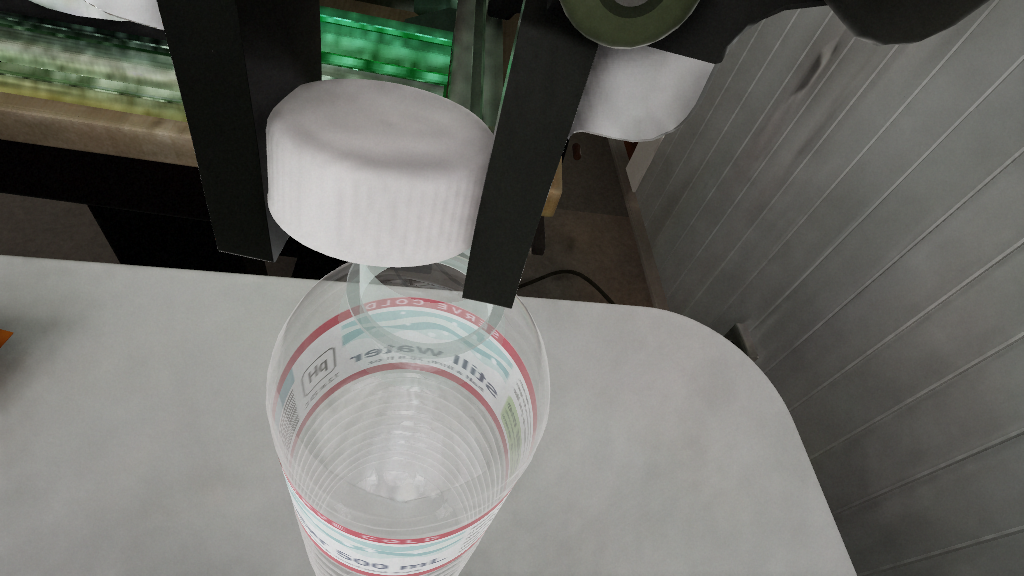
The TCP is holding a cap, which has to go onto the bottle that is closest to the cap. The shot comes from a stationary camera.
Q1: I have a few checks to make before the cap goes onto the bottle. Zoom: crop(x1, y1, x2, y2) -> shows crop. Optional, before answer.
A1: crop(150, 0, 610, 460)
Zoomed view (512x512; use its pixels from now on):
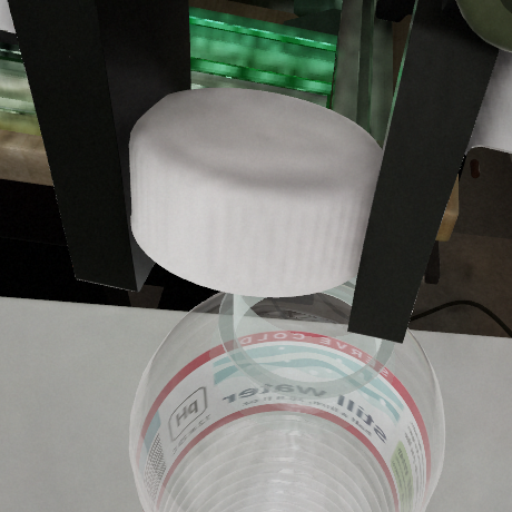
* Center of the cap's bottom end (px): (258,224)
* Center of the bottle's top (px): (310,318)
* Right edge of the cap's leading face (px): (373,241)
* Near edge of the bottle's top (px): (305,395)
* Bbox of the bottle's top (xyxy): [217, 253, 396, 395]
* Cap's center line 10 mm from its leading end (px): (265,144)
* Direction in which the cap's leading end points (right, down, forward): [-0.22, 0.76, 0.61]
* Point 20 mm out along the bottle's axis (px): (325,227)
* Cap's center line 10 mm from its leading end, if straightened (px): (261,155)
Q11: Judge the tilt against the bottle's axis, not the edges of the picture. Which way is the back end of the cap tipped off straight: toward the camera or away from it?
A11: The back end is tipped away from the camera.
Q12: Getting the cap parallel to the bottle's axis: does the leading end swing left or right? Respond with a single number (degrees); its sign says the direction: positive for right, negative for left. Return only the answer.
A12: 1
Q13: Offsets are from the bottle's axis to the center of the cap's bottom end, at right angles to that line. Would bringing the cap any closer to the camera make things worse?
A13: Yes
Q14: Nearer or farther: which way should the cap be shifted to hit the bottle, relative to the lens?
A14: Farther
